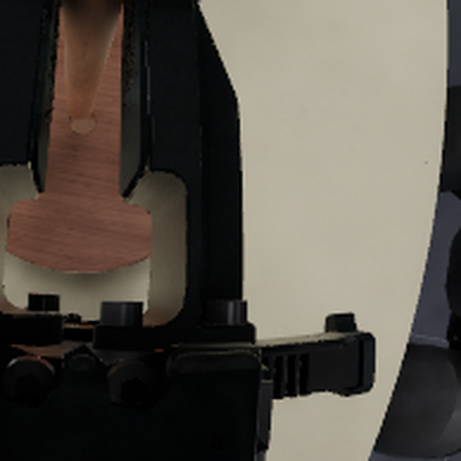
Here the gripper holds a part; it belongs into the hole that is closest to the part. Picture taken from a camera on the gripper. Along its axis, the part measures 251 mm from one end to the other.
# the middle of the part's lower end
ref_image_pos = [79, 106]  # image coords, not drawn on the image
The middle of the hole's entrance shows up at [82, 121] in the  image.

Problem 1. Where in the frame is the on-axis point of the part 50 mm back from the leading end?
[82, 85]

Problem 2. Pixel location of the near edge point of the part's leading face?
[81, 119]

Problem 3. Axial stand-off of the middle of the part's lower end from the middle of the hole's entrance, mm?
Hard to tell from this far: roughly 3 to 29 mm. A closer look would help.

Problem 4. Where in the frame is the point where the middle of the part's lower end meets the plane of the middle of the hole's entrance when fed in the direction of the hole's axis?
[82, 121]

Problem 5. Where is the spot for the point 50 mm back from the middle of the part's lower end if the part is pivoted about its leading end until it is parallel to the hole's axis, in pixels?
[71, 58]

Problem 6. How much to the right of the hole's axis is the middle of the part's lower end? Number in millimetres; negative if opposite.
0

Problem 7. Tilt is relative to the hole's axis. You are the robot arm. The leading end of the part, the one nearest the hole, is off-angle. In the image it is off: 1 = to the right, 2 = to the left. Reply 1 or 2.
2

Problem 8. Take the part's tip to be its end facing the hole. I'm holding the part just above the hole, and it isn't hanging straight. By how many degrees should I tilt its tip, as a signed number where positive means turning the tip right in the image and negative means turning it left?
3°

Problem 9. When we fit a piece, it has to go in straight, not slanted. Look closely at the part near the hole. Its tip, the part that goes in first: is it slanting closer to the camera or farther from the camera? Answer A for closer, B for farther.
B
